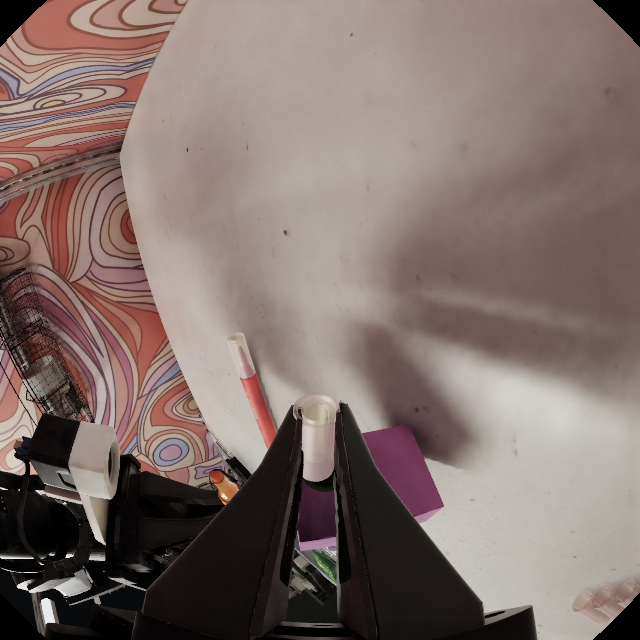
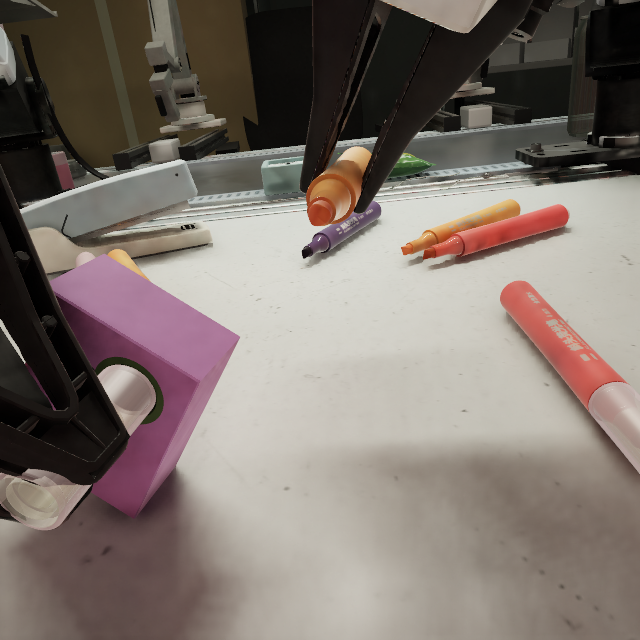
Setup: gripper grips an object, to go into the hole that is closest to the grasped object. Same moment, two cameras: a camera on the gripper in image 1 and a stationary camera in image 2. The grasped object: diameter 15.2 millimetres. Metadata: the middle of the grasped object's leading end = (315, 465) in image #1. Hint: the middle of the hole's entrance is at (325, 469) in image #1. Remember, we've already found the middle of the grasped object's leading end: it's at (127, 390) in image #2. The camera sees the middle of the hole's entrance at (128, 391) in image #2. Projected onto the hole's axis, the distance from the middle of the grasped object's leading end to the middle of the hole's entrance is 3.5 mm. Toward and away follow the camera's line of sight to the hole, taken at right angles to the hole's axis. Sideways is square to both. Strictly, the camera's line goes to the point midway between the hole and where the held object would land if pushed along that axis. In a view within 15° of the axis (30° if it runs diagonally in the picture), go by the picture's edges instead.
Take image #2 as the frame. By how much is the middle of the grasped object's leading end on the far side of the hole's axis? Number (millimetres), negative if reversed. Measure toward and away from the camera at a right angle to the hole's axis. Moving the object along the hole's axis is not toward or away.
-4
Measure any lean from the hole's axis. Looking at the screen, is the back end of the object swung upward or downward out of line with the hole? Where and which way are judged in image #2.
downward
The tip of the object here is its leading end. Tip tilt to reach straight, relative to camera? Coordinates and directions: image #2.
2° toward the camera.
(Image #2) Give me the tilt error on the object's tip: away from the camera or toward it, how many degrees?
Away from the camera, 2°
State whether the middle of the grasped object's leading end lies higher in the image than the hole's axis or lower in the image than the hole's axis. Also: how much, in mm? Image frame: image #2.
0 mm
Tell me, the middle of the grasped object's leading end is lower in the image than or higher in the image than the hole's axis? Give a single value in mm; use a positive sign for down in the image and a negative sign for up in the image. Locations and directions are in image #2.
0
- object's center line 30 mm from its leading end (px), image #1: (316, 421)
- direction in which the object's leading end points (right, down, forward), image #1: [-0.02, 0.86, 0.52]
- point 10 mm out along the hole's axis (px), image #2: (103, 413)
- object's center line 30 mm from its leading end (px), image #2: (50, 477)
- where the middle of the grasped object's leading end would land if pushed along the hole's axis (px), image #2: (135, 382)
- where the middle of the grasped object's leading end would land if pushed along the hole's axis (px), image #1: (315, 469)
